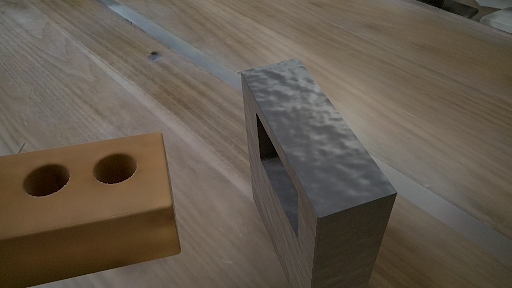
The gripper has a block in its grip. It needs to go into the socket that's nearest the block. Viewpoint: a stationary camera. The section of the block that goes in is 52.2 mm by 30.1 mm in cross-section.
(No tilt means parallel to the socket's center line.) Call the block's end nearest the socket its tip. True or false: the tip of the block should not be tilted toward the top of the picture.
False
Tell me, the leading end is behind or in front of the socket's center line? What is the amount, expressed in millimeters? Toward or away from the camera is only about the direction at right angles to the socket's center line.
Unclear from this view: somewhere between 8 mm in front and 2 mm behind. A closer look or another angle would help.
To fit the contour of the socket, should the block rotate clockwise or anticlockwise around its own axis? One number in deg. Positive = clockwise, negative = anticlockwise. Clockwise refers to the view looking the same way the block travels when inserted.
5
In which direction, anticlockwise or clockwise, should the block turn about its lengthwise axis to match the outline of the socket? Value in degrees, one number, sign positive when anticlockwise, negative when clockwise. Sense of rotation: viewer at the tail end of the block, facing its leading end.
-5
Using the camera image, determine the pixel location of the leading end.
(171, 189)
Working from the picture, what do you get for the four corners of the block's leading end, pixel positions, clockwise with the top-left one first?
(161, 130), (170, 174), (181, 254), (173, 208)
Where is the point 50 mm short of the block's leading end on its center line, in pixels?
(56, 210)
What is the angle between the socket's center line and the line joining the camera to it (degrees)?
78°
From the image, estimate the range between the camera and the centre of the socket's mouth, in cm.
20.4 cm
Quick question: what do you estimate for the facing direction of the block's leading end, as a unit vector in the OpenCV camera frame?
[0.97, -0.16, 0.20]
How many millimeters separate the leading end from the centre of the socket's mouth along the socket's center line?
51 mm
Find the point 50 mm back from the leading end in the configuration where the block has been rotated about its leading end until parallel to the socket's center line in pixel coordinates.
(59, 222)
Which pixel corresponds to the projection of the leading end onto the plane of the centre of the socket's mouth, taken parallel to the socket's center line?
(274, 159)
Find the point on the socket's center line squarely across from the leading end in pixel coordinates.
(176, 204)
